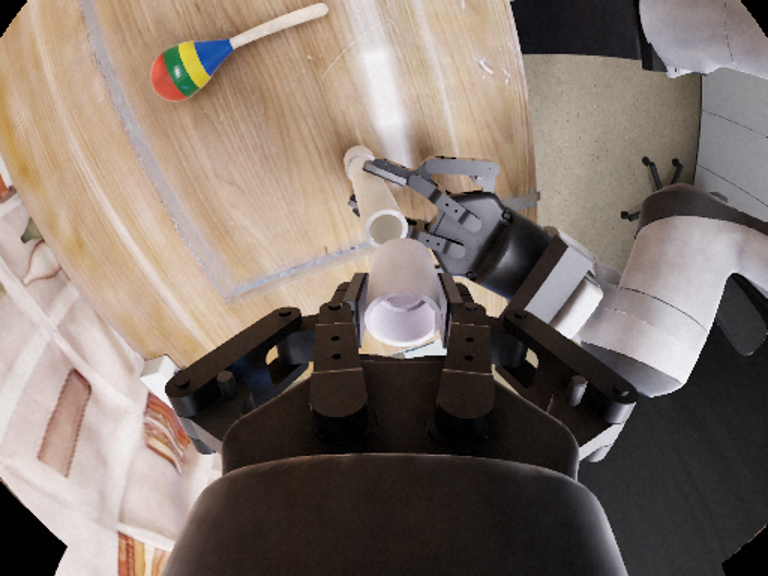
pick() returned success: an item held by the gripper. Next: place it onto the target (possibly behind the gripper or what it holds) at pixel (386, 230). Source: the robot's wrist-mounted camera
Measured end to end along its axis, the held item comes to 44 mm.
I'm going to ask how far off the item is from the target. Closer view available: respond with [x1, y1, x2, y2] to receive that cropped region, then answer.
[320, 190, 500, 370]
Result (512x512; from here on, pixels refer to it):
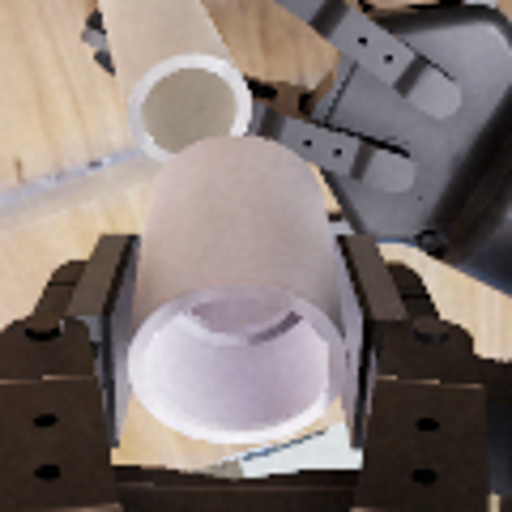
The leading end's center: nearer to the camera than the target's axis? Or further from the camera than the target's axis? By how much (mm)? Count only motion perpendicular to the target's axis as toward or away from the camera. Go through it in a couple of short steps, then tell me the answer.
Leading end at [235, 211], target at [190, 112]
Gap along the axis ≈ 29.3 mm
Pushed straight on, it lands at [208, 139]
Its miss has a component of 31.5 px further from the camera
Scale that way ≈ 4.06 px/mm
Offset = 31.5 / 4.06 = 7.8 mm
So: further, 7.8 mm
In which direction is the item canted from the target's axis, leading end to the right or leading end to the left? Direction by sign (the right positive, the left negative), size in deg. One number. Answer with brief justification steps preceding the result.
Leading end at [235, 211]
30 mm back along its center line: [236, 312]
If it were straight, that would be at [273, 308]
The difference has a component of 35.3 px to the left
At about 6.11 px/mm, that's 35.3 / 6.11 = 5.8 mm
Its tail end leans asin(5.8 / 30) = 11° that way, so its leading end points to the right
So: 11
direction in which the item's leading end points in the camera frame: [0.04, -0.61, 0.79]
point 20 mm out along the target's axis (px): [206, 157]
